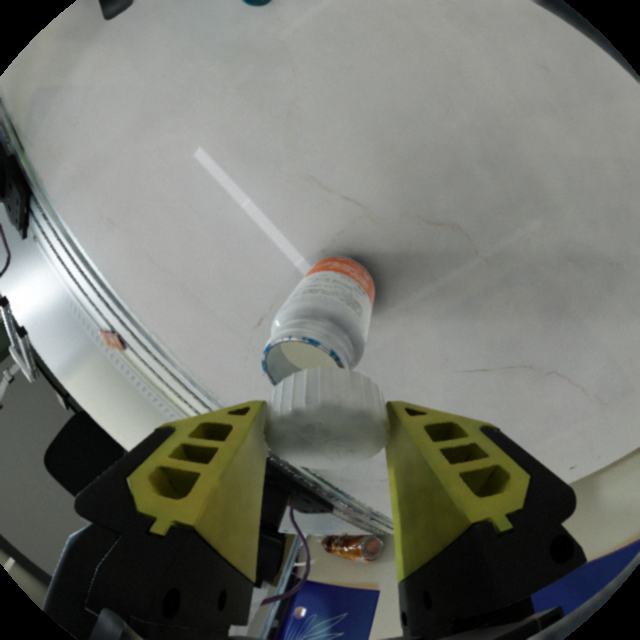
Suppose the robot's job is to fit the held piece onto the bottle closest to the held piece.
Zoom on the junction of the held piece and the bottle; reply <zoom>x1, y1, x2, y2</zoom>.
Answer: <zoom>220, 260, 460, 500</zoom>
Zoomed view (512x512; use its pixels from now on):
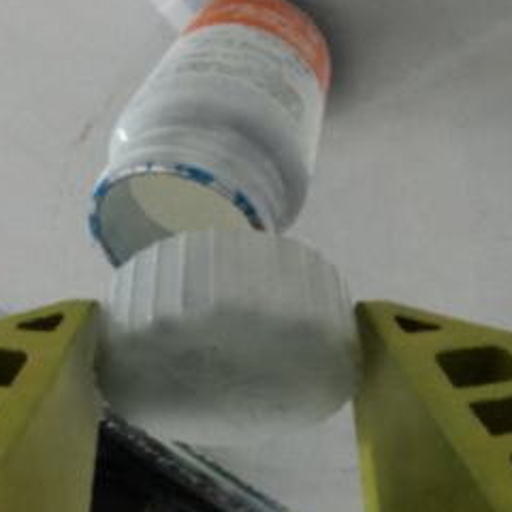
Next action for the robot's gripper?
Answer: Swing the held piece's tail end 14° left and 4° away from the camera, pivoting on its leading end. Move the held piece 12.9 mm left. Then guide it straight on.
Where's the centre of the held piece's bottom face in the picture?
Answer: (226, 316)
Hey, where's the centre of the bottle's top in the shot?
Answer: (176, 242)
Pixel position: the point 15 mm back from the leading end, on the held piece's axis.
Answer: (228, 390)
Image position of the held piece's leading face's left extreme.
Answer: (103, 294)
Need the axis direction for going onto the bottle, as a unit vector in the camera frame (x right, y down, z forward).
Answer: [0.25, -0.53, 0.81]
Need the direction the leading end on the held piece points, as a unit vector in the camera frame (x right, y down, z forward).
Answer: [0.00, -0.55, 0.84]
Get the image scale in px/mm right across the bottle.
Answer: 5.4
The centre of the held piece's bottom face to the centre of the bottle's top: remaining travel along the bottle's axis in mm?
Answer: 12.2 mm
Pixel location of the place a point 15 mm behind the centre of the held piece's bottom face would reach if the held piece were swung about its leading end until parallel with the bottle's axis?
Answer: (203, 388)
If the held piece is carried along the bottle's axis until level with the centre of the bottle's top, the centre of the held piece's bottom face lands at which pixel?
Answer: (242, 266)
